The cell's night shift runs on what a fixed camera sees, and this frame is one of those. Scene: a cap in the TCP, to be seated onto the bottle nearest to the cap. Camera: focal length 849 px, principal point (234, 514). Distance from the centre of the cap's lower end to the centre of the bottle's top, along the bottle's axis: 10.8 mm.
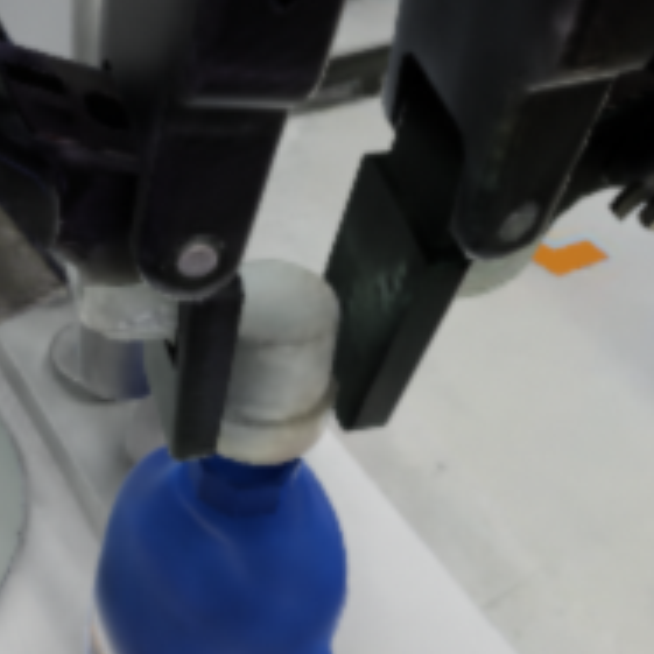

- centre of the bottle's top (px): (246, 447)
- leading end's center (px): (254, 407)
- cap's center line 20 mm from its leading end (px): (273, 318)
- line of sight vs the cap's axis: 42°
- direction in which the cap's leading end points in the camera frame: [-0.12, 0.55, 0.82]
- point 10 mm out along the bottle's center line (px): (255, 408)
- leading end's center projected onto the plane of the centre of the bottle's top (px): (245, 450)
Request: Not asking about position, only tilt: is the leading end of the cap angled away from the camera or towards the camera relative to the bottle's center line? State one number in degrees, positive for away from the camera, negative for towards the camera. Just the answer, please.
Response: 4
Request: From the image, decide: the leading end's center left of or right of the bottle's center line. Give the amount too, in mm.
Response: 0 mm
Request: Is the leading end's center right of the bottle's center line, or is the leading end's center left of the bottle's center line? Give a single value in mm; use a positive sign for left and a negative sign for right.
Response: 0
